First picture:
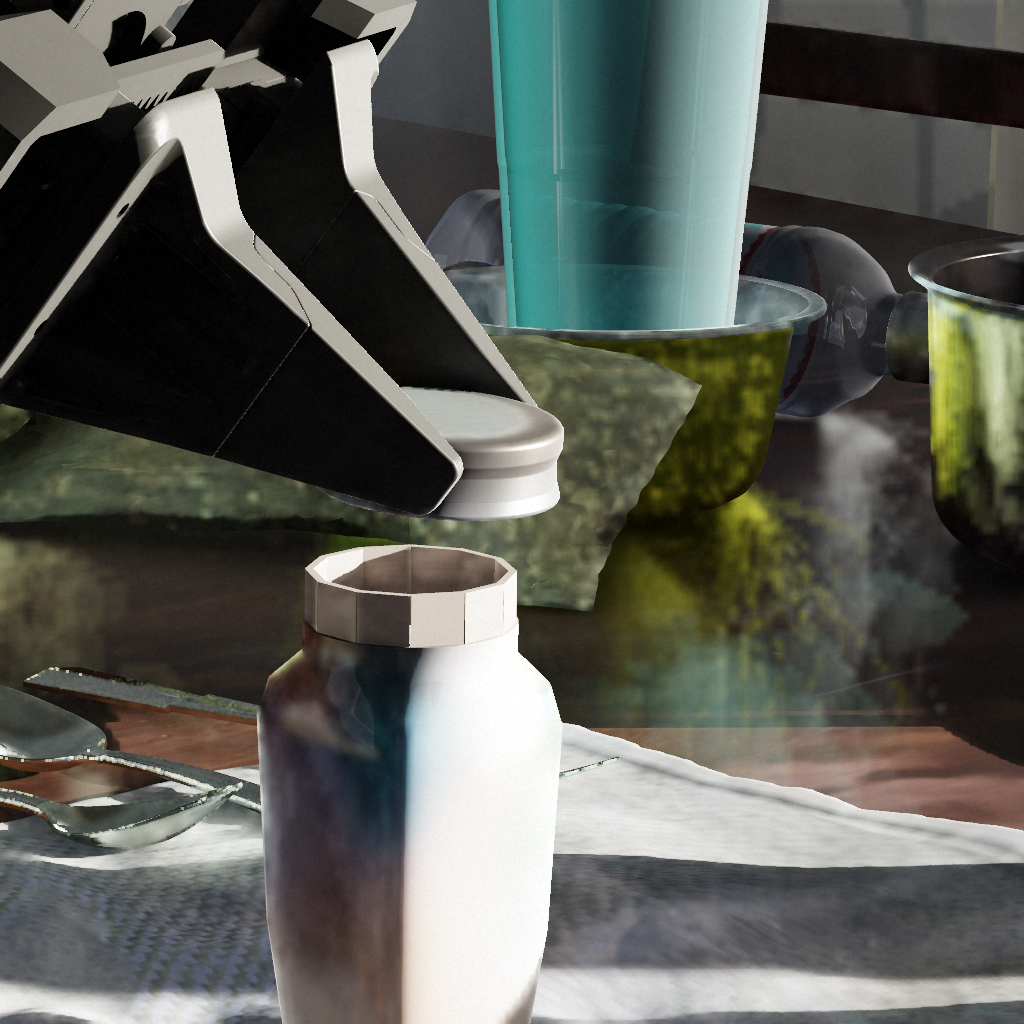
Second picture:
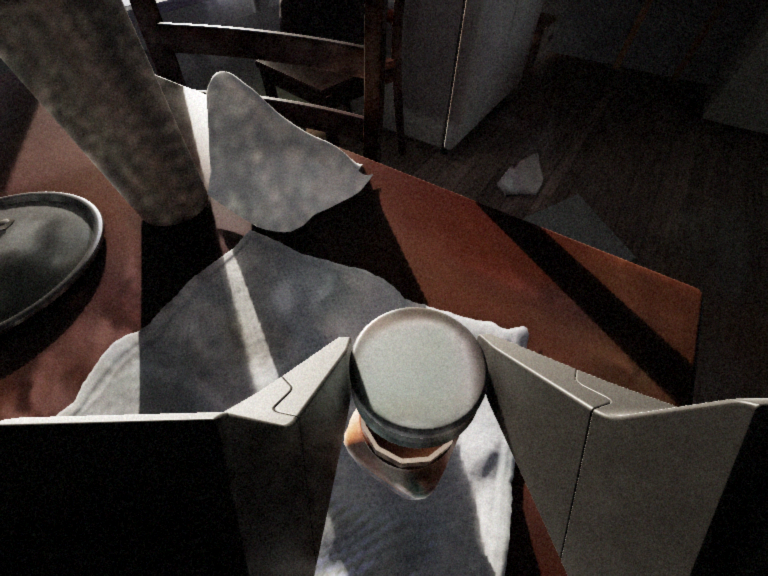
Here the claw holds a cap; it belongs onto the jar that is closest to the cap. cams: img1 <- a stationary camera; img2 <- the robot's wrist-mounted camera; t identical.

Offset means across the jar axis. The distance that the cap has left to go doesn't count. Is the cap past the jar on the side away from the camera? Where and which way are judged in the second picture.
Yes
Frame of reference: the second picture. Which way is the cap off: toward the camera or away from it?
Away from the camera, 5 mm.
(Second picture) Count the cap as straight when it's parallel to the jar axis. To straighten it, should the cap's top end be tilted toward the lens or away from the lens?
Toward the lens, 4 degrees.
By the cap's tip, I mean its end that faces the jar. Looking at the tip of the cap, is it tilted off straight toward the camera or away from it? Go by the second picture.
Toward
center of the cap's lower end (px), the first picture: [435, 488]
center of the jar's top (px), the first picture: [411, 569]
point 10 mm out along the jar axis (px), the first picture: [411, 512]
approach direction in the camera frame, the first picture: [-0.02, 0.97, 0.23]
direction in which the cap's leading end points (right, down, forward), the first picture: [-0.09, 0.96, 0.25]
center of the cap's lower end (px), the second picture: [415, 379]
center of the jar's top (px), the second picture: [409, 407]
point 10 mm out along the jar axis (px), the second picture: [411, 398]
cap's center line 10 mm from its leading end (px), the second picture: [417, 365]
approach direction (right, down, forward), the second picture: [0.00, 0.59, 0.80]
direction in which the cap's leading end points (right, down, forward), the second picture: [-0.01, 0.65, 0.76]
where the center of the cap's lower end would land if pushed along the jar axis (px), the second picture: [411, 394]
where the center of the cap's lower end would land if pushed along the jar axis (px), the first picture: [434, 573]
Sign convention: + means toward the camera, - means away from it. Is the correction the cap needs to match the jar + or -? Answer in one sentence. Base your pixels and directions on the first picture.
The correction is -.
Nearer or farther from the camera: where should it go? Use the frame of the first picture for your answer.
farther
